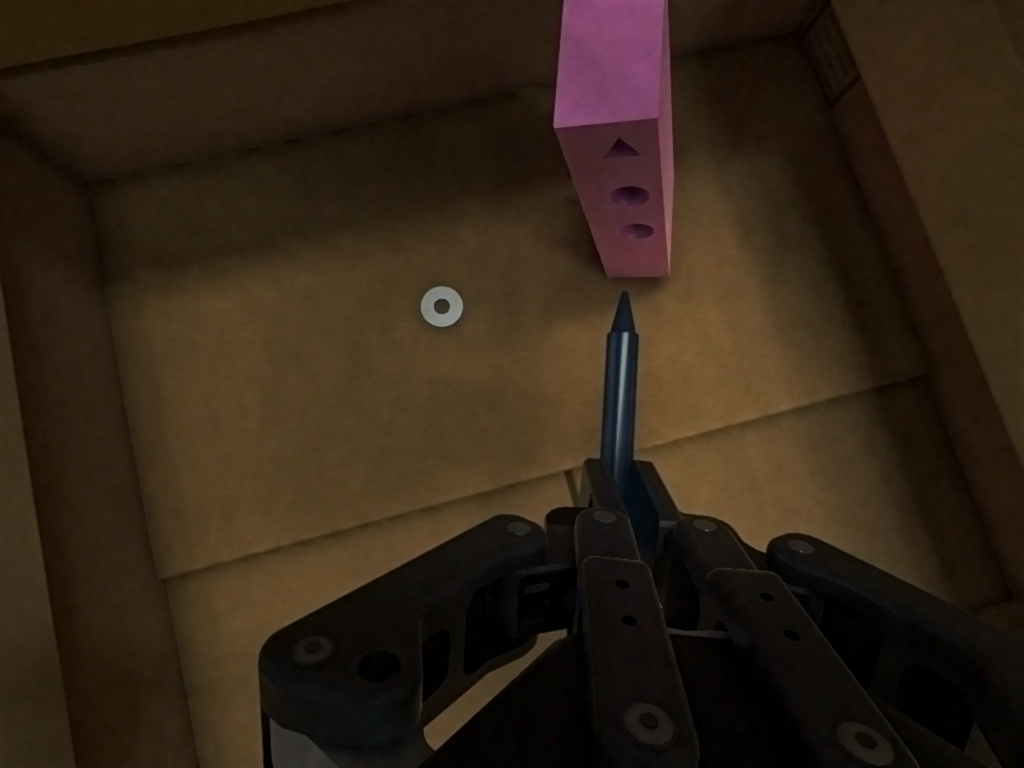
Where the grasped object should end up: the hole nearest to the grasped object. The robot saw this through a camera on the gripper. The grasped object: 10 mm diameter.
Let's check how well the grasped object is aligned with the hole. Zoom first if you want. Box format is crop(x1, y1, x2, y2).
crop(470, 160, 800, 490)
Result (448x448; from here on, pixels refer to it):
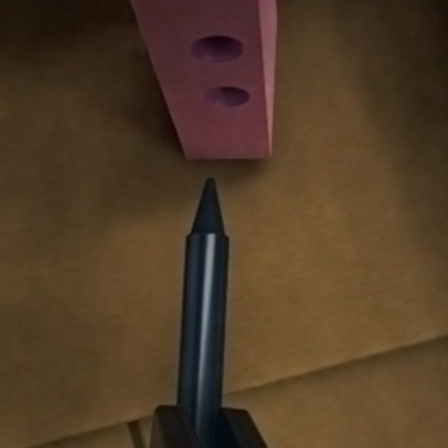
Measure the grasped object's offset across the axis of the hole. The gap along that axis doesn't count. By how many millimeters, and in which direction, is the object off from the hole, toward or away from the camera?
4.4 mm away from the camera
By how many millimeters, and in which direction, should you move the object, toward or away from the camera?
4.4 mm toward the camera
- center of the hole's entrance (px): (217, 49)
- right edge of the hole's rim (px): (244, 49)
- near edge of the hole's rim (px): (217, 35)
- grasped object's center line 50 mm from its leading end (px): (199, 393)
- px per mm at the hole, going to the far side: 2.1
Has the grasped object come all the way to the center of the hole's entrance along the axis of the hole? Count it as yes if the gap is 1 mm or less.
no
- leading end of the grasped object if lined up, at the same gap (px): (209, 172)
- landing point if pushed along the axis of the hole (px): (217, 58)
